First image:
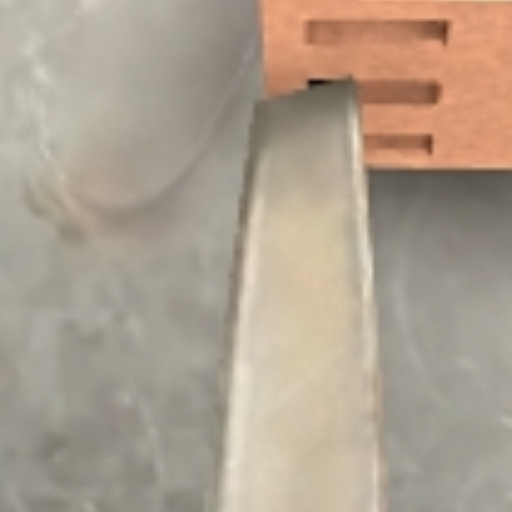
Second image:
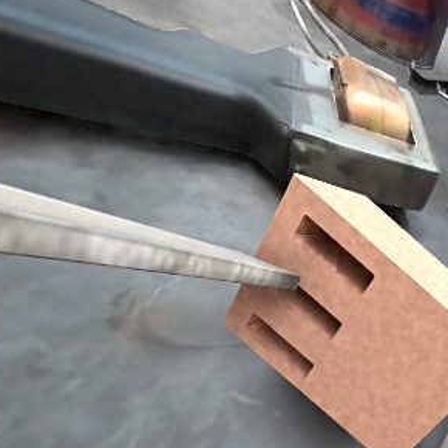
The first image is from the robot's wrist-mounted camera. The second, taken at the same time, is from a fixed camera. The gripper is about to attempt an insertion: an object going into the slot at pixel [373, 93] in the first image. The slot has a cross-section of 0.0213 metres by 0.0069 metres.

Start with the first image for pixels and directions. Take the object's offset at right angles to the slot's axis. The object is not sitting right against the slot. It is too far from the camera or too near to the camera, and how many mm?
Too near to the camera, by 2 mm.
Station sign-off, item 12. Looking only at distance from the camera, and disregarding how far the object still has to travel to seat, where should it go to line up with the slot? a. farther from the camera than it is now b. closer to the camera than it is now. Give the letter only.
a
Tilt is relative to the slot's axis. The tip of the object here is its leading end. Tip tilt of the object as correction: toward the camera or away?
As correction, the tip should be tilted 15° toward the camera.
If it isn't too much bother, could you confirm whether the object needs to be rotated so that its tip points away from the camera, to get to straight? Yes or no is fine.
No
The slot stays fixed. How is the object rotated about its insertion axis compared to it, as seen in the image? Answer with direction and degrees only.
counterclockwise 20 degrees
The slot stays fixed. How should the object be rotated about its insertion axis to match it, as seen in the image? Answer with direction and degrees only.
clockwise 20 degrees
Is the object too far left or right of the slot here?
left
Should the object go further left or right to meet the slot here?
right
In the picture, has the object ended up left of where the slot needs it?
Yes
